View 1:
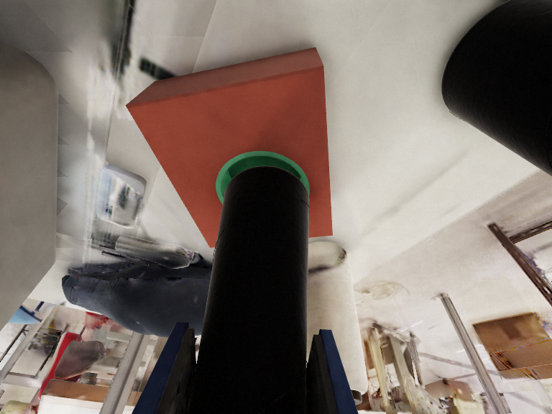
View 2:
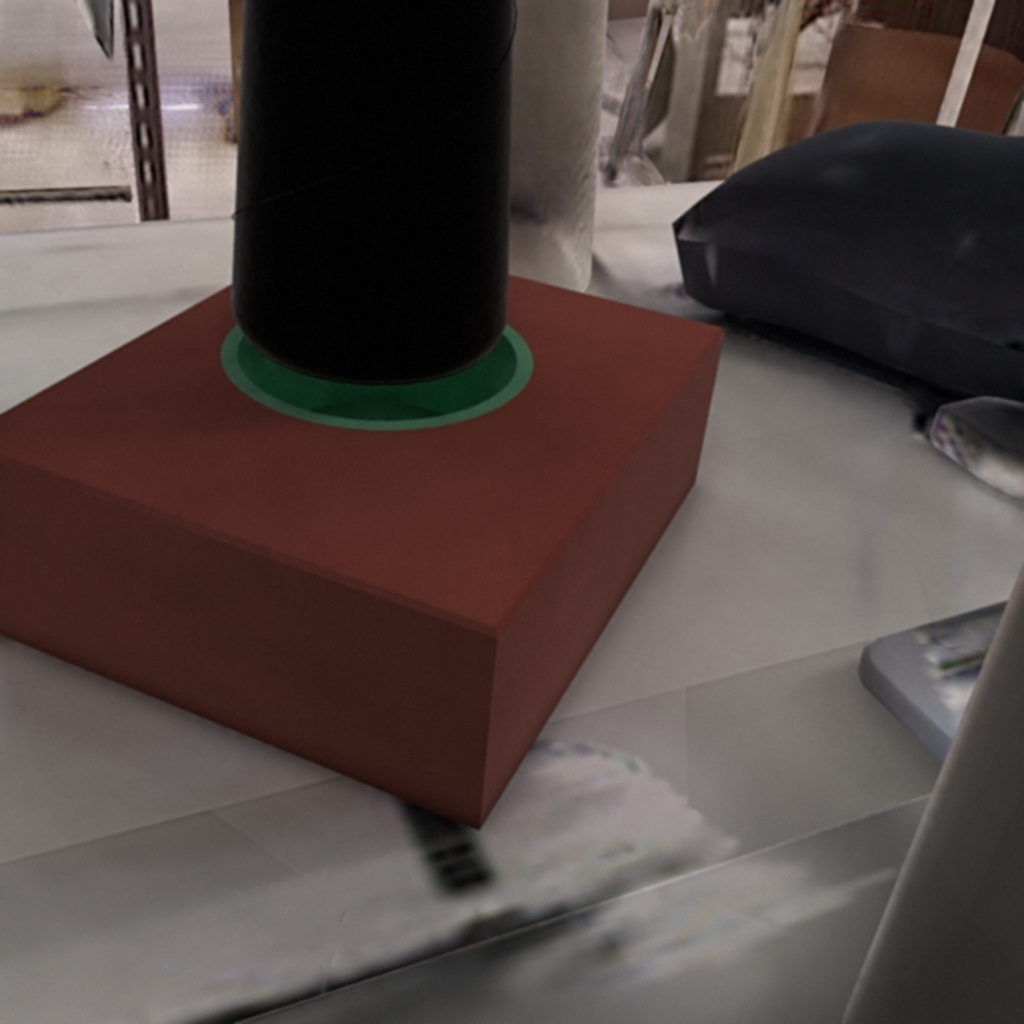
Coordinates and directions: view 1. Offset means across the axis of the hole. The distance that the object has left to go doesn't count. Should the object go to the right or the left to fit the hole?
It should go to the left.
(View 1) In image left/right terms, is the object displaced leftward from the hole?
No
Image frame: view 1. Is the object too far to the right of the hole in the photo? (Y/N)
Y
